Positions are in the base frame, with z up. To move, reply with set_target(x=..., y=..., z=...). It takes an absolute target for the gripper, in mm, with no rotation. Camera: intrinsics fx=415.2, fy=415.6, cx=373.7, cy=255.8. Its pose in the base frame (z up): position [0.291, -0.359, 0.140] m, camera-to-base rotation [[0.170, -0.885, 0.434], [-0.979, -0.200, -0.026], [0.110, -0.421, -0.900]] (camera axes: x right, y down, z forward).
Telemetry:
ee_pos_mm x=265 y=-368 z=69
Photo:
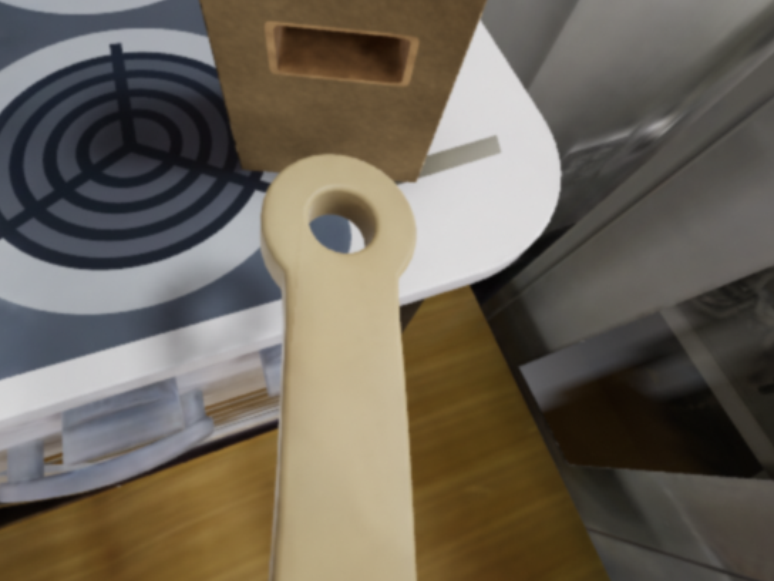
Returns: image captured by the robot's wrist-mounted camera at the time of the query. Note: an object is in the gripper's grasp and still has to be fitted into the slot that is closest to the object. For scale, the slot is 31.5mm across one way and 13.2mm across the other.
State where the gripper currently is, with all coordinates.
x=265 y=-368 z=69

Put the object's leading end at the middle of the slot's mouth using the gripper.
set_target(x=297, y=-362, z=69)
